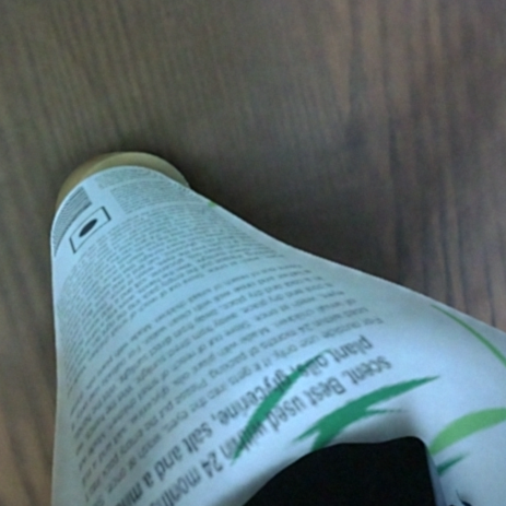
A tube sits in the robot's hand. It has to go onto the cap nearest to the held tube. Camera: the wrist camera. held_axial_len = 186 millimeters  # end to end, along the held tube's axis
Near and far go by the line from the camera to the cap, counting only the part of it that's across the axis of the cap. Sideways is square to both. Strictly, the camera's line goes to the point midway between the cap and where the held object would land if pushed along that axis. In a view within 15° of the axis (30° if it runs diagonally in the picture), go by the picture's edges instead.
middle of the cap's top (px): x=134, y=220
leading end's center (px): x=126, y=238
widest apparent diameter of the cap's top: 136 px
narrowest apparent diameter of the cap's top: 129 px
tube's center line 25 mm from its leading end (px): x=139, y=260
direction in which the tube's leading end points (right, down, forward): [-0.23, -0.26, 0.94]
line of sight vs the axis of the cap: 19°
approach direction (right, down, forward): [-0.37, -0.15, 0.92]
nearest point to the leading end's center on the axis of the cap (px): x=144, y=224
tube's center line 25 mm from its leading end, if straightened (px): x=151, y=250
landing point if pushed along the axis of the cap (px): x=117, y=234
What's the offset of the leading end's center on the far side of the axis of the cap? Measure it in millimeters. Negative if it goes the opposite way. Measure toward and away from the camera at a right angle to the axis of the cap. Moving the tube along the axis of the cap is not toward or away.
-4
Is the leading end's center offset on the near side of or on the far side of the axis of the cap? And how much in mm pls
4 mm to the near side
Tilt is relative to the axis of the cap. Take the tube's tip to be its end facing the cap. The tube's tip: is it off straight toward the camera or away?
Away, by 5°.
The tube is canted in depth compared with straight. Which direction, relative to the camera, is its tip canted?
Away from the camera
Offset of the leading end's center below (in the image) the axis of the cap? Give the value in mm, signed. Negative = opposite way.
7
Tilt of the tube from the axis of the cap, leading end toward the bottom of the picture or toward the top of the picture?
up
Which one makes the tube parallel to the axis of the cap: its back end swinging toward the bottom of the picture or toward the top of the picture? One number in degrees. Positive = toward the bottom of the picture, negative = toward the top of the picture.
-9
